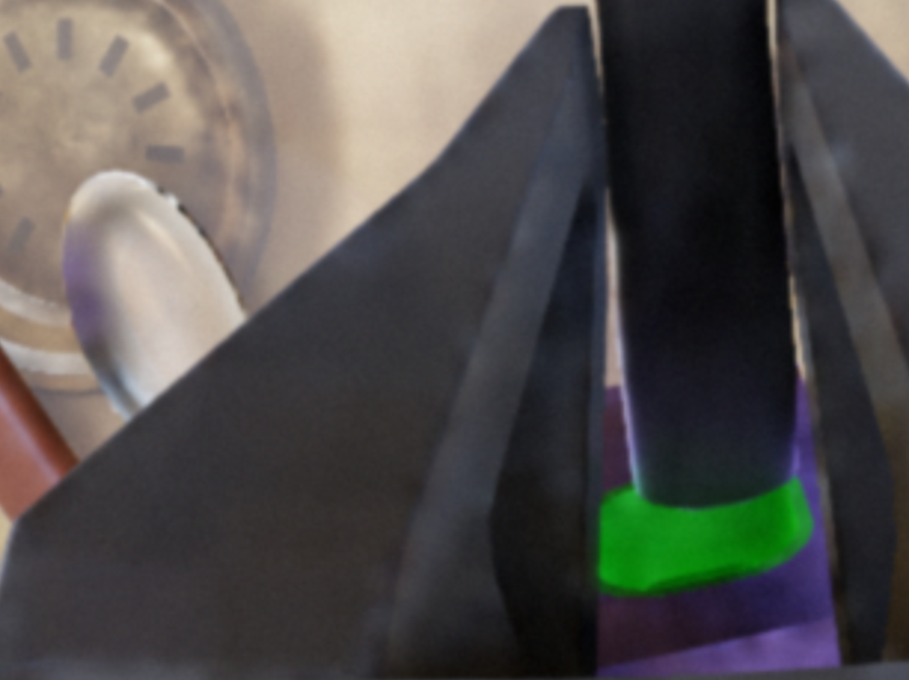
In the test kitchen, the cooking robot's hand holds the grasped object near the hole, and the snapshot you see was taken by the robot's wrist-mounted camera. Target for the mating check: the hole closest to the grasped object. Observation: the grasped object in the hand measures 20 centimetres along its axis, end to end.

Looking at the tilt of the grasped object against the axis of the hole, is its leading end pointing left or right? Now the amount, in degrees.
5° left
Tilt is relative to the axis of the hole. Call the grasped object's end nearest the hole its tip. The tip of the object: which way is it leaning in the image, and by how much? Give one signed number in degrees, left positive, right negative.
5°
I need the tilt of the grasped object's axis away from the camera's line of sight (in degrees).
44
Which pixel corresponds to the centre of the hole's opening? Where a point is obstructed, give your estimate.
[691, 526]
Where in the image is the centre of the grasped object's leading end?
[716, 488]
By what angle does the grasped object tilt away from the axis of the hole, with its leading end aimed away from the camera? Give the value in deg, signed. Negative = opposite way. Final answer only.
2
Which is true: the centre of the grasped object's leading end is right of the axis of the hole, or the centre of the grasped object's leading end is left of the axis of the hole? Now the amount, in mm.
3.4 mm right
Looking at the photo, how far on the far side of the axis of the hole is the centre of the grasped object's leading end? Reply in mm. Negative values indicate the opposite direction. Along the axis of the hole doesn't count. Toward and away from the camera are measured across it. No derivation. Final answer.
3.2
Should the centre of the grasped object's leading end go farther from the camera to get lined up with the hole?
no
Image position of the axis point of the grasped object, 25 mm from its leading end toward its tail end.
[702, 304]
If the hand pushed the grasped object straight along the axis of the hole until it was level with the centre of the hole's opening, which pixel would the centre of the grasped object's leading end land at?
[718, 500]
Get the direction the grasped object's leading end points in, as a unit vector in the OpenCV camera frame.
[0.06, 0.86, 0.51]
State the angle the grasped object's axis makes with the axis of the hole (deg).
5
